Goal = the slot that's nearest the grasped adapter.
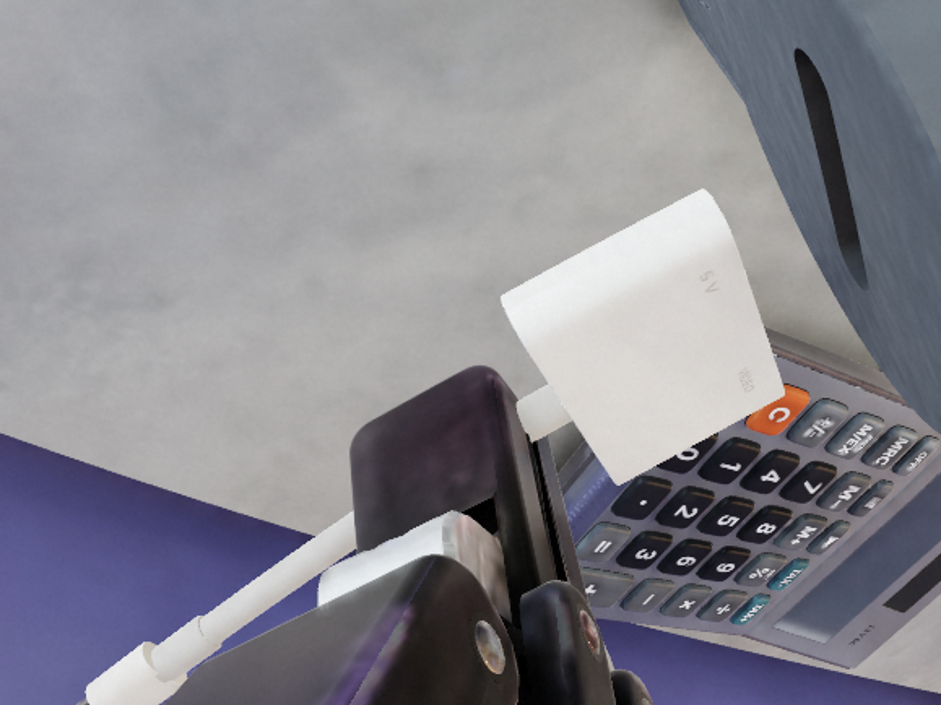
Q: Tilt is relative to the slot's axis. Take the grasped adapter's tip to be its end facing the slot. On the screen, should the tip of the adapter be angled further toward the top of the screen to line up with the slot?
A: No
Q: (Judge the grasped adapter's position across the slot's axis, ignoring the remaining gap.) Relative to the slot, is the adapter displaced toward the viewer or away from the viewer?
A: Away from the viewer
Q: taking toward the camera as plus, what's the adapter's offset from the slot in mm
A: -3 mm
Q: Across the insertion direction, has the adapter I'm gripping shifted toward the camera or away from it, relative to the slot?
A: It has shifted away from the camera.
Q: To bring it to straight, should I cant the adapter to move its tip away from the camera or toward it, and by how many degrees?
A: Tip toward the camera, 2°
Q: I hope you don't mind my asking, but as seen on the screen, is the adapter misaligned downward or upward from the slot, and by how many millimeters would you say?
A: Downward, 9 mm
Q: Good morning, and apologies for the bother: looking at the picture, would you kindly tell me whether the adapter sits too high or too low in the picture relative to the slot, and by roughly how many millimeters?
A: Too low, by 9 mm
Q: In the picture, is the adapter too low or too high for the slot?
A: It's too low in the picture.
